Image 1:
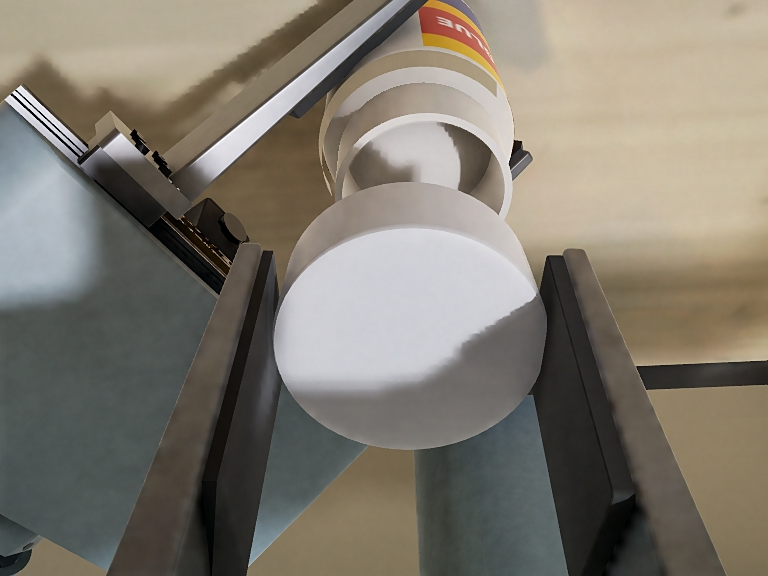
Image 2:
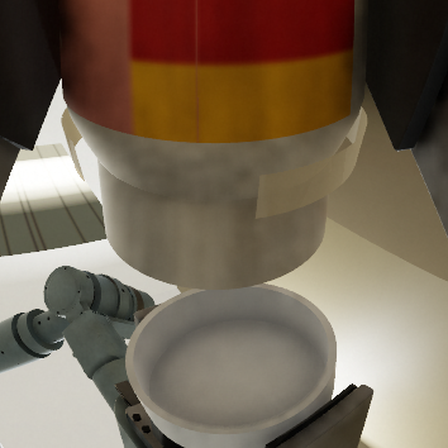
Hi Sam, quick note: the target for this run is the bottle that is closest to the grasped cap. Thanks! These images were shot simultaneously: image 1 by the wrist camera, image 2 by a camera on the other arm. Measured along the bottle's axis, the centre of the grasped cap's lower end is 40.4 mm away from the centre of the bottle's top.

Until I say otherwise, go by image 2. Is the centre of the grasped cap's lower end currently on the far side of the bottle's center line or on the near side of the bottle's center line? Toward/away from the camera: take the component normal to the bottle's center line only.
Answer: Near side
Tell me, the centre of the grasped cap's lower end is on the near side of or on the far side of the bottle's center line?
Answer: Near side
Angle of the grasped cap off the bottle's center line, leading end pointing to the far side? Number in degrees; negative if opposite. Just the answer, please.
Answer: -5
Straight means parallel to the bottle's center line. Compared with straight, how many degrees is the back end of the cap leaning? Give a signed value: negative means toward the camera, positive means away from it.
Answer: +5°
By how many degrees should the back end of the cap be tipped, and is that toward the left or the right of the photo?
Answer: 7°, toward the left.
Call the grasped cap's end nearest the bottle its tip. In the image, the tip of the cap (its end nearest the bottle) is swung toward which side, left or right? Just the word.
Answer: left
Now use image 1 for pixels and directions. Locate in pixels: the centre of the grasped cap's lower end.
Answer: (407, 296)
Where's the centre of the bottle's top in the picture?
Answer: (423, 196)
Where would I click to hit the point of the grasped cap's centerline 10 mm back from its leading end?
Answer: (408, 322)
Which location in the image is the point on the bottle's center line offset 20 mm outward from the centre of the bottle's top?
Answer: (426, 241)
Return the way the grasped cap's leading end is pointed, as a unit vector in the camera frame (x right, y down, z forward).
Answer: [0.00, -0.52, 0.86]
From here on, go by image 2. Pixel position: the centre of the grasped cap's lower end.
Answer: (229, 348)
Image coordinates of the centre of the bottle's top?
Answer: (215, 220)
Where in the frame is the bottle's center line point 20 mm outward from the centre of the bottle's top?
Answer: (216, 285)
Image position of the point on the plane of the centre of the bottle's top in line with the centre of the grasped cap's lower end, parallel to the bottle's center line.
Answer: (229, 230)
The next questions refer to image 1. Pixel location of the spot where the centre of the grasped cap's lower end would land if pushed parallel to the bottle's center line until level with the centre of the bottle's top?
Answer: (403, 197)
